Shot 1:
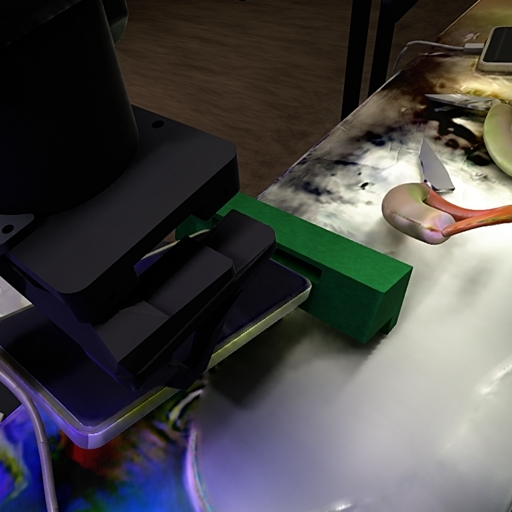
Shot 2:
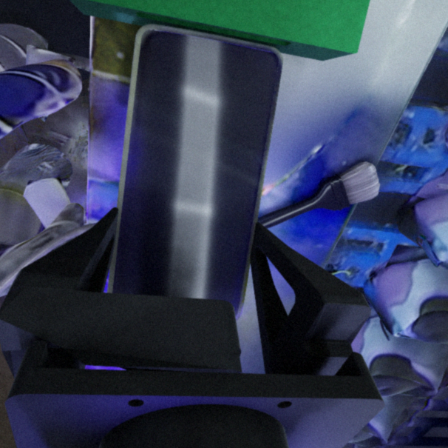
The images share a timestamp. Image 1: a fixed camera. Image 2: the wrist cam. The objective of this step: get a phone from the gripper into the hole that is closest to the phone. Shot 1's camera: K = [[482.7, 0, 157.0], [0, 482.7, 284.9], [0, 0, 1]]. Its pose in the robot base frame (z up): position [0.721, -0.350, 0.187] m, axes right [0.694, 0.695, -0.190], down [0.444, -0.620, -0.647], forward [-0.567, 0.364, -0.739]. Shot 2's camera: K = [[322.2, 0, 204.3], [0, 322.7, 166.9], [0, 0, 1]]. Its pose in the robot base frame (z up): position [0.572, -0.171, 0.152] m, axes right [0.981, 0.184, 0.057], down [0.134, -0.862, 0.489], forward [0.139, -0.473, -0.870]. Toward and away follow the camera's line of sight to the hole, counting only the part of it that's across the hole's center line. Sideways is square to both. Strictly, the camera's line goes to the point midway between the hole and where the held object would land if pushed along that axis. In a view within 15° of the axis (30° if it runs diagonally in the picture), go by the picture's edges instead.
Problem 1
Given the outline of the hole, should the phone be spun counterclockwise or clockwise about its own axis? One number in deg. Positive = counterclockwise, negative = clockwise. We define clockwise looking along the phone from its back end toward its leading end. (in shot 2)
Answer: 1
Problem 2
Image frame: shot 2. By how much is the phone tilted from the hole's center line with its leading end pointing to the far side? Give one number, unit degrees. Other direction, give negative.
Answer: 4
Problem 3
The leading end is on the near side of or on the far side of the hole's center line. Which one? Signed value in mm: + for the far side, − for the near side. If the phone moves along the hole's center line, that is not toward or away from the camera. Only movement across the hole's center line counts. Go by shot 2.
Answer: 6
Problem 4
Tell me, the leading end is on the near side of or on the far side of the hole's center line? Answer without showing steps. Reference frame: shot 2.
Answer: far side
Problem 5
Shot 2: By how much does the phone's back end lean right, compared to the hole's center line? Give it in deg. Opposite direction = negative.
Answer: 1
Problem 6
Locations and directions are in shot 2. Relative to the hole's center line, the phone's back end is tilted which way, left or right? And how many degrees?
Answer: right, 1°
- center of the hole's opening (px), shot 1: (261, 248)
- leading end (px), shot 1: (258, 258)
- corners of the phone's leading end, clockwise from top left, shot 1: (215, 228), (311, 278), (306, 292), (213, 241)
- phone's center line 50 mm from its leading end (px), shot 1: (204, 287)
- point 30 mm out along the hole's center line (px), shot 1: (229, 267)
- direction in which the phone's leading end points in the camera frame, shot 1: [0.71, -0.35, 0.61]
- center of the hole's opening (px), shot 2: (215, 29)
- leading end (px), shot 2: (213, 36)
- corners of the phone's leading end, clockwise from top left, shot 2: (146, 20), (279, 46), (272, 49), (146, 25)
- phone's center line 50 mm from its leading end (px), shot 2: (200, 130)
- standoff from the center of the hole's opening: 2 mm
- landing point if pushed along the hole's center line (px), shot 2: (214, 32)
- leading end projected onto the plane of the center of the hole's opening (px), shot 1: (260, 257)
